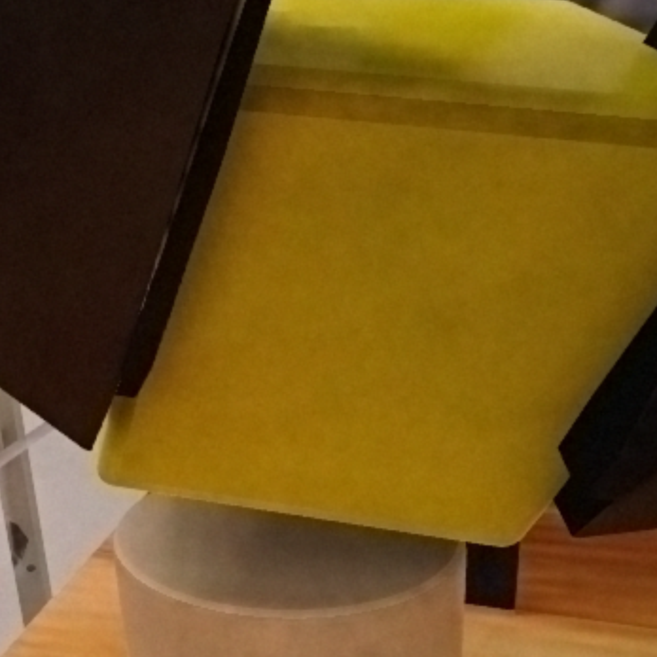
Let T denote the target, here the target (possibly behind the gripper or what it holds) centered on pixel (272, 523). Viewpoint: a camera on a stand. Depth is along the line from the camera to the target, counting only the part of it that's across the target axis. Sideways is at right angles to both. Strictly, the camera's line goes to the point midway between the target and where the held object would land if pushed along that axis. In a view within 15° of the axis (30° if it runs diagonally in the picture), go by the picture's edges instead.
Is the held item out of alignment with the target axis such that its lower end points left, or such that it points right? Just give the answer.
left
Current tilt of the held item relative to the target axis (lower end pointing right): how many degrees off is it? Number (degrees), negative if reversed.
-20
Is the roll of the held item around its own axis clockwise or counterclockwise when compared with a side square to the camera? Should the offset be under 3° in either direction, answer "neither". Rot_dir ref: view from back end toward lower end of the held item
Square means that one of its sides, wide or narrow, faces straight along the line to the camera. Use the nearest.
counterclockwise
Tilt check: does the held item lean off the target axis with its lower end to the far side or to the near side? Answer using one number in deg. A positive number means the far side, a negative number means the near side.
+17
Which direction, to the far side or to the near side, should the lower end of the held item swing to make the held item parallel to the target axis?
near side
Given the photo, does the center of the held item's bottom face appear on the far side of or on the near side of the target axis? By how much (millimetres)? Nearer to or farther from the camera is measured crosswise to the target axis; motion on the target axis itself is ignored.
1 mm to the far side
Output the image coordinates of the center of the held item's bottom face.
(269, 400)
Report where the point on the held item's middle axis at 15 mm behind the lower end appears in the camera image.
(336, 237)
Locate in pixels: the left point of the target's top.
(112, 524)
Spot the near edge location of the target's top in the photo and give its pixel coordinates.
(277, 612)
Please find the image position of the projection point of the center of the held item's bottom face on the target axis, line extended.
(266, 403)
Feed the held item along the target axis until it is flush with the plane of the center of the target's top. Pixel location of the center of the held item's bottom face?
(275, 520)
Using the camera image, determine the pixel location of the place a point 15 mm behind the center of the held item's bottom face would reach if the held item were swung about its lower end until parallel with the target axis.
(259, 223)
